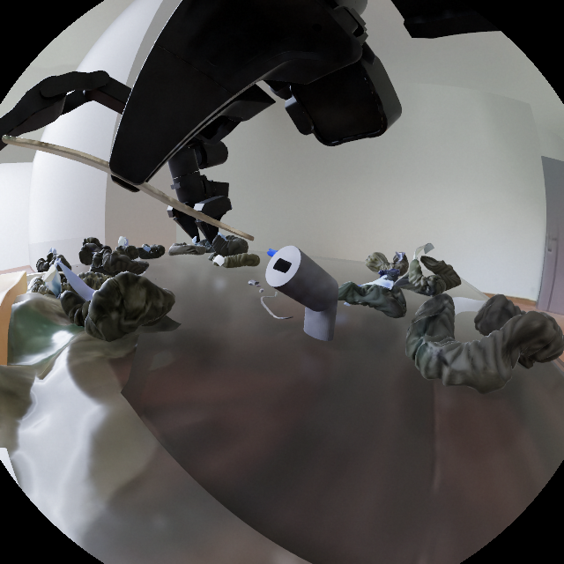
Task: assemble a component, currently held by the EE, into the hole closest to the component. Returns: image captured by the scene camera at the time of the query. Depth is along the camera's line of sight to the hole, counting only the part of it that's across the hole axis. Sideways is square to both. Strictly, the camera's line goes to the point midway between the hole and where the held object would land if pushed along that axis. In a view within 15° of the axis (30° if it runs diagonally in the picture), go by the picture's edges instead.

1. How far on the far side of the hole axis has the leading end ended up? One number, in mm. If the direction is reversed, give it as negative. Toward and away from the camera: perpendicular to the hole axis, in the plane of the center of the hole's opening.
5.6
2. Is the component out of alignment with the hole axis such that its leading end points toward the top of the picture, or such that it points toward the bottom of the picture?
up
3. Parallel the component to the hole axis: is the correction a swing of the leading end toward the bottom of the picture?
yes
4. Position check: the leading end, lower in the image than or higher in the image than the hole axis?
higher
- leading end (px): (253, 239)
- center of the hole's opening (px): (282, 265)
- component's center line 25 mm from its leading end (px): (189, 209)
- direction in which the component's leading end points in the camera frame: [0.72, 0.28, 0.64]
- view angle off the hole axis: 53°
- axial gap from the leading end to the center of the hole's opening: 12.5 mm
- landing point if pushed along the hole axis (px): (277, 256)
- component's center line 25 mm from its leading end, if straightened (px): (195, 199)
